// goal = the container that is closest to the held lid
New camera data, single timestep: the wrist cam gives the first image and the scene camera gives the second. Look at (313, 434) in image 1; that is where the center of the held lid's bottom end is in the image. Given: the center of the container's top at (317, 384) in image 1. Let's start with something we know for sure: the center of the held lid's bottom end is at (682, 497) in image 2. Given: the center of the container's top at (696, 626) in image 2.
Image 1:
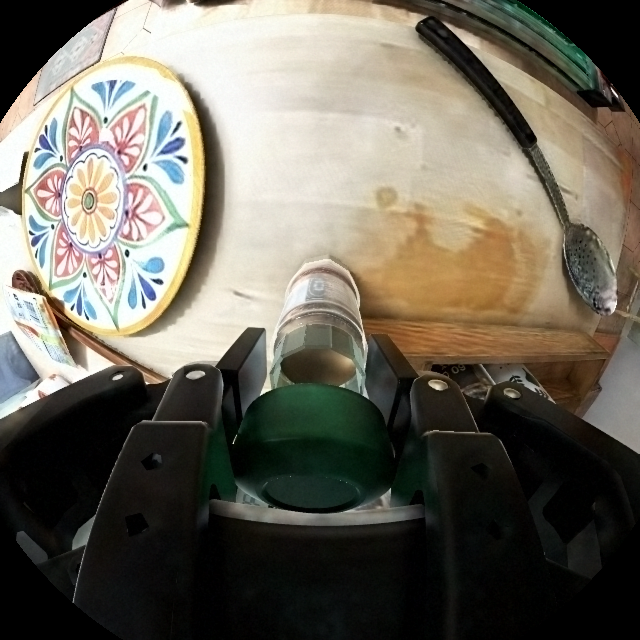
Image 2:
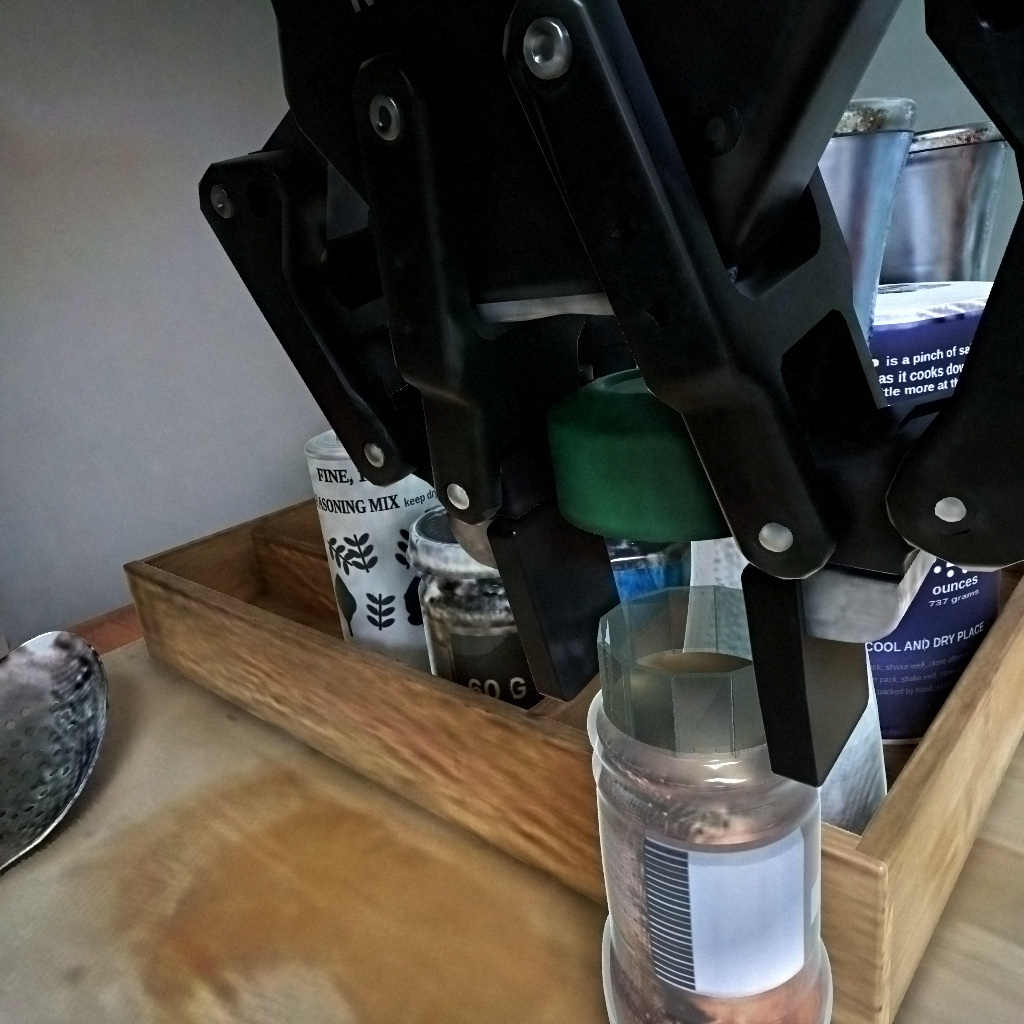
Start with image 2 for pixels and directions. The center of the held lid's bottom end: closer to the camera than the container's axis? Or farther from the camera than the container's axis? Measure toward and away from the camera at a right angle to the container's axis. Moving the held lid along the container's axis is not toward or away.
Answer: Closer

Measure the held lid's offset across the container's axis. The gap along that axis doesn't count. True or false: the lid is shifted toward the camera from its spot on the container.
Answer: True

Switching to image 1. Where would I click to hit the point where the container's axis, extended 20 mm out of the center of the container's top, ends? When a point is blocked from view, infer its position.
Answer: (315, 428)

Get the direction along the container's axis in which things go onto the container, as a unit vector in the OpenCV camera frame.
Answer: [0.02, -0.46, 0.89]

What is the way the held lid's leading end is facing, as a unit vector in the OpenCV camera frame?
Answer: [0.02, -0.46, 0.89]

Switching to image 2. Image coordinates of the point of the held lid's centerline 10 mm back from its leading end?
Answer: (679, 437)

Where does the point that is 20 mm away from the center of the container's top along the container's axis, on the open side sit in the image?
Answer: (690, 517)

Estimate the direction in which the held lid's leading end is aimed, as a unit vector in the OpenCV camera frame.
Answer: [0.12, 0.94, 0.31]

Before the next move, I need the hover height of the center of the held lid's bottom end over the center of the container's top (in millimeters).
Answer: 24.3 mm

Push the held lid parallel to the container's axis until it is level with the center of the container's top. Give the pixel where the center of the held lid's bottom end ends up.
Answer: (690, 633)

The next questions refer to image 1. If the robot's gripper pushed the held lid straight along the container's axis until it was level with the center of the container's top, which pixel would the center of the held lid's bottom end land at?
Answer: (316, 379)
